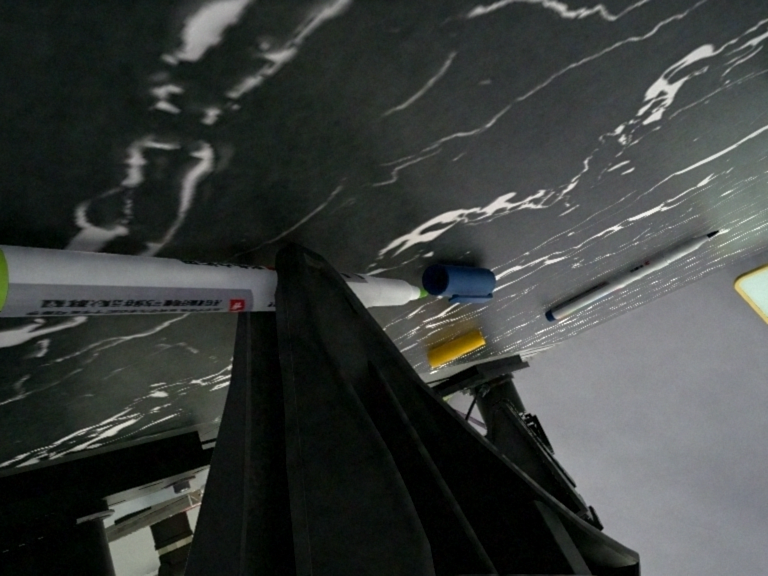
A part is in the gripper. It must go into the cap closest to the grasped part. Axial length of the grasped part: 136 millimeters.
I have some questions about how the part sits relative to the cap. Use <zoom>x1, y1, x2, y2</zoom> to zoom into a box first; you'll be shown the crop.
<zoom>360, 240, 460, 340</zoom>
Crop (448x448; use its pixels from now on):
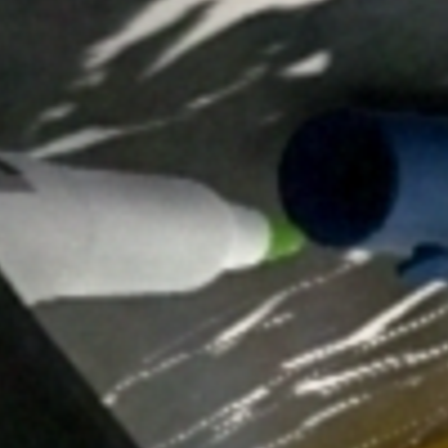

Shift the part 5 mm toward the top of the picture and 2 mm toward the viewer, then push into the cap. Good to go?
Yes. It's already straight, so go ahead.

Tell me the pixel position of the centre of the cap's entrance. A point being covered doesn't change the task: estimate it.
(337, 179)

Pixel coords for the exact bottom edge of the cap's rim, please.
(335, 240)

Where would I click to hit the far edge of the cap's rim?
(284, 177)

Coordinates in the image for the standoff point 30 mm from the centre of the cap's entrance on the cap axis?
(121, 166)

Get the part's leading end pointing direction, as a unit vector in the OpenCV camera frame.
[0.55, 0.02, 0.83]

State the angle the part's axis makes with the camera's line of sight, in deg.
29

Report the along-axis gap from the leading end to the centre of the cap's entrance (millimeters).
2

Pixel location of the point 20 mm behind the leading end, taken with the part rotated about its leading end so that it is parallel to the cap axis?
(156, 236)

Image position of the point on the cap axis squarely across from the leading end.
(323, 178)

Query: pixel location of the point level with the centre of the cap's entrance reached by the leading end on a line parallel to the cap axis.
(312, 238)
